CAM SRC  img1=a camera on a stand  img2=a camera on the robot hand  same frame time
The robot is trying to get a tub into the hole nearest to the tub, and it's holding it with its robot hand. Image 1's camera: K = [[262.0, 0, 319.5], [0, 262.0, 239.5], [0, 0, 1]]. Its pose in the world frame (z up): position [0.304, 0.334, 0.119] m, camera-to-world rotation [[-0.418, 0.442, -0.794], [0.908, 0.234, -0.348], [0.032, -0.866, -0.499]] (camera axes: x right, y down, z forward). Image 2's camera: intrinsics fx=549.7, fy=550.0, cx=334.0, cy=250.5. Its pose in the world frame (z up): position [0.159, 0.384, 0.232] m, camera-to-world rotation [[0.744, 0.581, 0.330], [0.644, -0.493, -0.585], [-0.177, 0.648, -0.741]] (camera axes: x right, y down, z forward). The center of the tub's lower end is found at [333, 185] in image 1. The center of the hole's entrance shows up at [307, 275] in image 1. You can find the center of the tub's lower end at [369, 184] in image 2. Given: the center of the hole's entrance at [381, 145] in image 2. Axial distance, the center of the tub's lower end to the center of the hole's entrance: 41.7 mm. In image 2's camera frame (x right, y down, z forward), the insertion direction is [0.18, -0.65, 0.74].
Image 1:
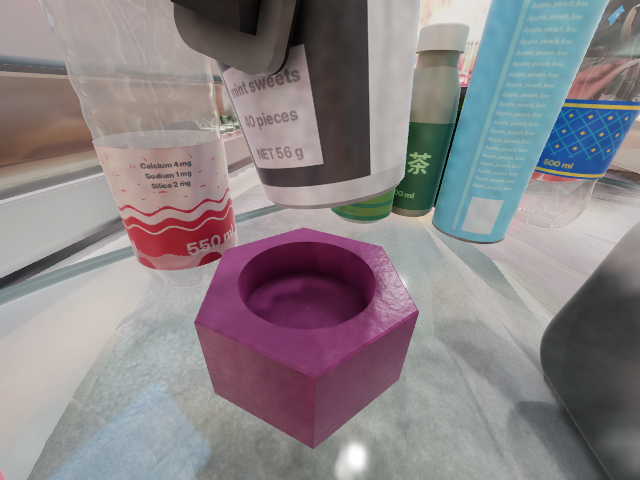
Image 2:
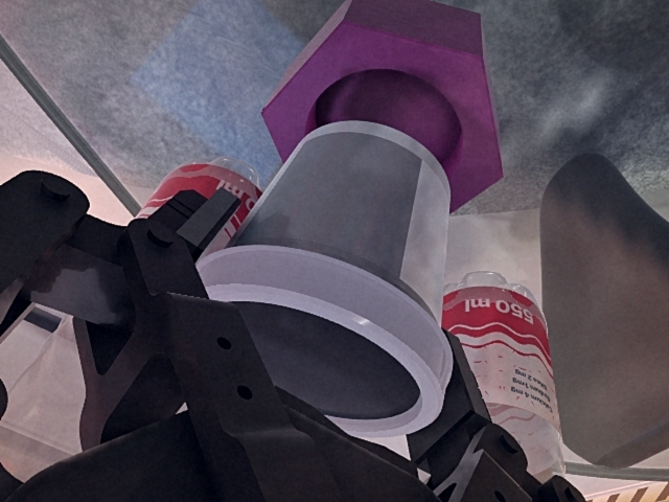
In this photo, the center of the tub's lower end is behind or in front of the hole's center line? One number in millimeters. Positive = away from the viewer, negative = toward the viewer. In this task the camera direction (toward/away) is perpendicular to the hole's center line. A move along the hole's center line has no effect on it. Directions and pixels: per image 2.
-9.8
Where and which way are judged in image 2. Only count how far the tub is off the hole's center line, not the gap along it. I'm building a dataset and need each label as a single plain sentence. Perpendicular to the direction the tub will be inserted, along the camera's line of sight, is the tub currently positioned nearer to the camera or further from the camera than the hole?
It is positioned nearer to the camera.
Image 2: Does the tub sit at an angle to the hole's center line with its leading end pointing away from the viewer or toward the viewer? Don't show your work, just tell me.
toward
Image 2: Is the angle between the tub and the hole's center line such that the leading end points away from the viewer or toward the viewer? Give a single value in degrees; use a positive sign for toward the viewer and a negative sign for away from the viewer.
10.5
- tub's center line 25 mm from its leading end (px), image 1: [323, 114]
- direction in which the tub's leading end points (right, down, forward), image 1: [0.16, 0.88, 0.44]
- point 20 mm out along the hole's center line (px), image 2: [375, 173]
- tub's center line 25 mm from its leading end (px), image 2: [348, 242]
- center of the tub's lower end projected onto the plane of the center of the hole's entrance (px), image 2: [383, 122]
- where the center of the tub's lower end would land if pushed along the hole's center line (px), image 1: [328, 272]
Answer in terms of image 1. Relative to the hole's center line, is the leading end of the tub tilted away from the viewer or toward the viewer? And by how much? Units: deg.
3.3 degrees toward
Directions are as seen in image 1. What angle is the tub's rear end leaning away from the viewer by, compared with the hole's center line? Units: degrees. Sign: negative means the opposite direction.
3.3
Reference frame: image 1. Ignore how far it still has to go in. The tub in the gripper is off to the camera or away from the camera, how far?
Away from the camera, 2.8 mm.
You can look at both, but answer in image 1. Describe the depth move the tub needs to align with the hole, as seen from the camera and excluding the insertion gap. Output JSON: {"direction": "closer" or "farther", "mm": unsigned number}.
{"direction": "closer", "mm": 2.8}
